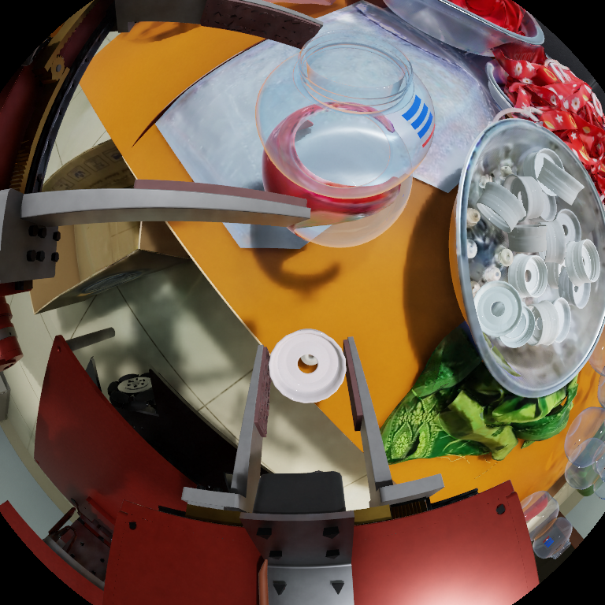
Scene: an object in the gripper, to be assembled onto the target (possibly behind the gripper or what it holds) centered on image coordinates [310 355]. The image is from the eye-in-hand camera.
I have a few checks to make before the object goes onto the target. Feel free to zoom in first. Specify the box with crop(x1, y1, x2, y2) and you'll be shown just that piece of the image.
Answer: crop(250, 300, 350, 400)
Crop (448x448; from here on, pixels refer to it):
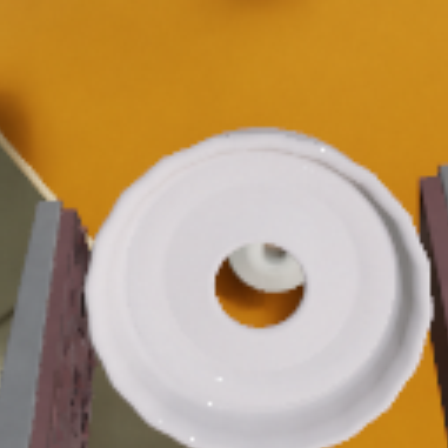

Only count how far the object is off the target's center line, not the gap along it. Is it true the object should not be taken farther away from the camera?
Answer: No
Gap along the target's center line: 26.7 mm
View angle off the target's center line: 18.5 degrees
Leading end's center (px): (262, 259)

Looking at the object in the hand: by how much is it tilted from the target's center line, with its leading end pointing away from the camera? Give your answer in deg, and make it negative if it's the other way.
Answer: 3.3
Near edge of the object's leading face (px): (272, 127)
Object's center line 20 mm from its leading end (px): (258, 298)
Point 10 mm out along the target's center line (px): (272, 268)
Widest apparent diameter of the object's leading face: 269 px
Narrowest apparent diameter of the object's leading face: 255 px
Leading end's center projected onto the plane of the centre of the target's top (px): (266, 211)
